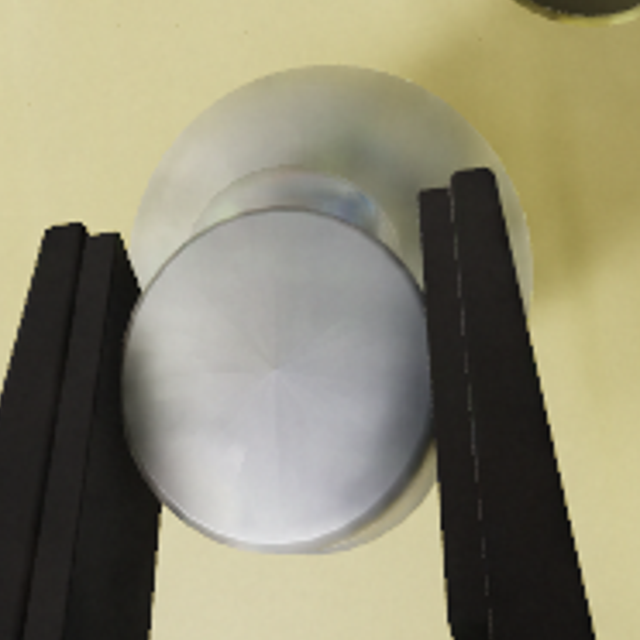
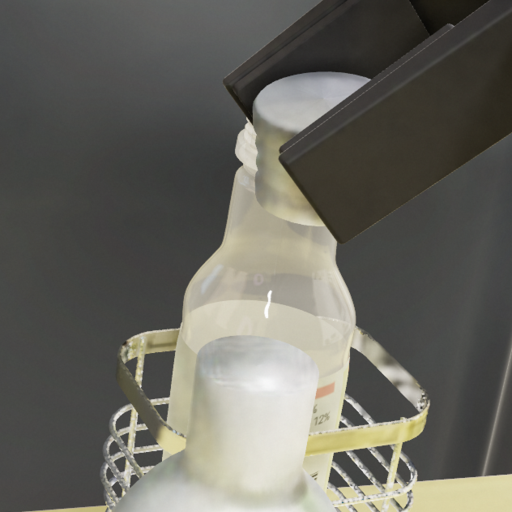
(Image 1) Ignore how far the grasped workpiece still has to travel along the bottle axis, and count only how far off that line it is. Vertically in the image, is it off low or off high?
Low
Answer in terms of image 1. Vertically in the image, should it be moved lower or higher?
Higher
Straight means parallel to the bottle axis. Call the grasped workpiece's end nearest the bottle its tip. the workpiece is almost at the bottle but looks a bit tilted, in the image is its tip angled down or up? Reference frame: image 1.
its tip is angled down.
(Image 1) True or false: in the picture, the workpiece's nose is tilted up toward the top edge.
False
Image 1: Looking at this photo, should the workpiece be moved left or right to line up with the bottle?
It should be moved left.
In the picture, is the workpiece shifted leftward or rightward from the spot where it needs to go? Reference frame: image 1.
It's shifted rightward.
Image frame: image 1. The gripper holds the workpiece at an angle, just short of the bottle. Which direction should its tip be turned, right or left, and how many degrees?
Left, 4.0 degrees
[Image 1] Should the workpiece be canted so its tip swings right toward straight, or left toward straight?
Left
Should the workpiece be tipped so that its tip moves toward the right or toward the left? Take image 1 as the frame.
Its tip should move toward the left.
